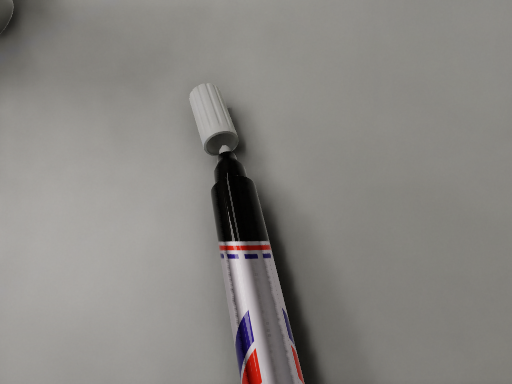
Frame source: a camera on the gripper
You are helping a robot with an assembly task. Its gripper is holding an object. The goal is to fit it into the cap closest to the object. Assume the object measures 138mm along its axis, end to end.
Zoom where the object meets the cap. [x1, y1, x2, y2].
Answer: [160, 90, 280, 210]
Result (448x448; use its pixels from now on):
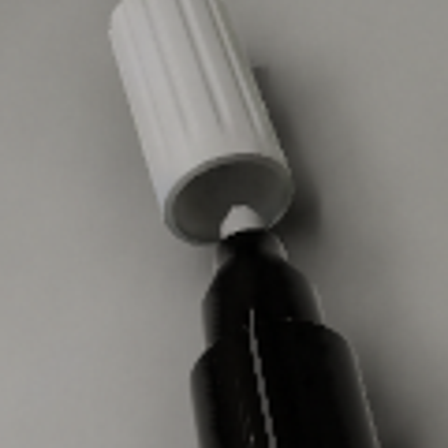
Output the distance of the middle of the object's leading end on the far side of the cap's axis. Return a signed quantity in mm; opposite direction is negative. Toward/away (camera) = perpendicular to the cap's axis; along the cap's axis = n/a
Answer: -2.6
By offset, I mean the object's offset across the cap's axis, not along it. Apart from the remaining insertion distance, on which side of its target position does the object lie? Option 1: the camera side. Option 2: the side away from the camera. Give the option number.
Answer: 1
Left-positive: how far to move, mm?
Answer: 0.7 mm
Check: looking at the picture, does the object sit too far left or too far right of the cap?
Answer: Too far right
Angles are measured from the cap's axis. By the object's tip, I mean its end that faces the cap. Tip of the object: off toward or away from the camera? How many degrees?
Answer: Away, 5°
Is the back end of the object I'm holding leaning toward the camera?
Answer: Yes.
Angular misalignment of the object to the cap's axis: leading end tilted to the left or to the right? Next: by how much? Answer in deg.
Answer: right, 5 degrees
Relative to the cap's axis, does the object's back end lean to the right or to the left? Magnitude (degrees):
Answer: left, 5 degrees
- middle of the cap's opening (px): [229, 203]
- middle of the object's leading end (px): [239, 208]
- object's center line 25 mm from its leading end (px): [280, 408]
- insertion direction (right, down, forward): [-0.29, -0.78, 0.56]
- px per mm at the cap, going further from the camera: 6.7
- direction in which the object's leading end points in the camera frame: [-0.19, -0.76, 0.62]
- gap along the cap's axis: 3.4 mm
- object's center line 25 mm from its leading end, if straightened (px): [309, 413]
